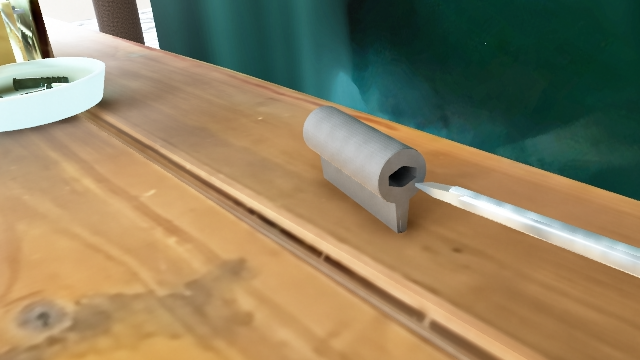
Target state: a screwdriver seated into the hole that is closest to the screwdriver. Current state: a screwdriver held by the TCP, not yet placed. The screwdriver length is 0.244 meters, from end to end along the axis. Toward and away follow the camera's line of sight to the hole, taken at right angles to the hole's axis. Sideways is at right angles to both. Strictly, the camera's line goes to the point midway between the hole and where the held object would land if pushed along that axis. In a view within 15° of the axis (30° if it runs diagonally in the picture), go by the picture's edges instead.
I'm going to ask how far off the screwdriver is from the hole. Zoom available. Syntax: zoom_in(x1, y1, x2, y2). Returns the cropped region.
zoom_in(350, 120, 470, 240)
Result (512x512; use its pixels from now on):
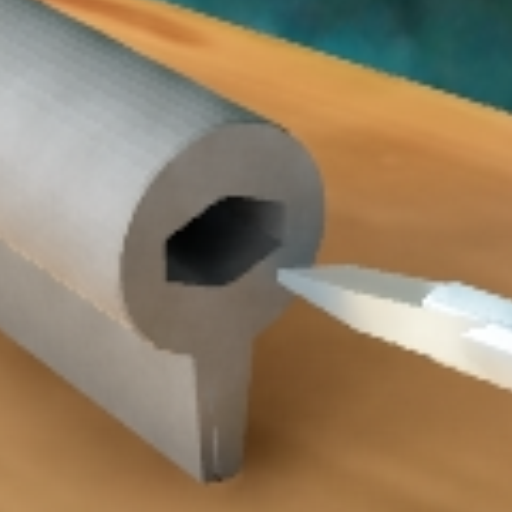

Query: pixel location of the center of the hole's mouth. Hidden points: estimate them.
(225,241)

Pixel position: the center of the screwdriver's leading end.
(313,273)

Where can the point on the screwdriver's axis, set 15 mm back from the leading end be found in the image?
(436,317)

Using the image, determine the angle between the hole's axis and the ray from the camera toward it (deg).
43

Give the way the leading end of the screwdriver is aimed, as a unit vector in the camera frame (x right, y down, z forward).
[-0.44, -0.22, 0.87]

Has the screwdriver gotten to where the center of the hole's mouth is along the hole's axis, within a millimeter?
yes

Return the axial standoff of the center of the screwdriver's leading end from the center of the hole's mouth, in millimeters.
0.3

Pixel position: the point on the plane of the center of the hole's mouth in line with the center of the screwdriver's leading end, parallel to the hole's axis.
(311,271)

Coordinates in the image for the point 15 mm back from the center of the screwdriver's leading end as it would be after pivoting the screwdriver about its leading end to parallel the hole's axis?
(437,347)

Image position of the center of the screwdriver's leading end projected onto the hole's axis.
(227,243)

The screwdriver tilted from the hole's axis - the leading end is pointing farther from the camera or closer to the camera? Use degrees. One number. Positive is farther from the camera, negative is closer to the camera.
6

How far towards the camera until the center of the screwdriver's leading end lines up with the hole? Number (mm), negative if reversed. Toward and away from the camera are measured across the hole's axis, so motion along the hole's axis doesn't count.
9.7

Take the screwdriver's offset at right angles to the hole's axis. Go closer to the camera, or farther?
Closer.

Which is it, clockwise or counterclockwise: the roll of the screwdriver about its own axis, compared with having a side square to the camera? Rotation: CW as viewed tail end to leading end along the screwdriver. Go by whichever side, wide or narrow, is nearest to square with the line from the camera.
counterclockwise

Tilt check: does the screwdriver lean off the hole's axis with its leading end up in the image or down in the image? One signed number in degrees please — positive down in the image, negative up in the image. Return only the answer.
7

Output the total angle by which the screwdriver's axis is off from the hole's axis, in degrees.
9
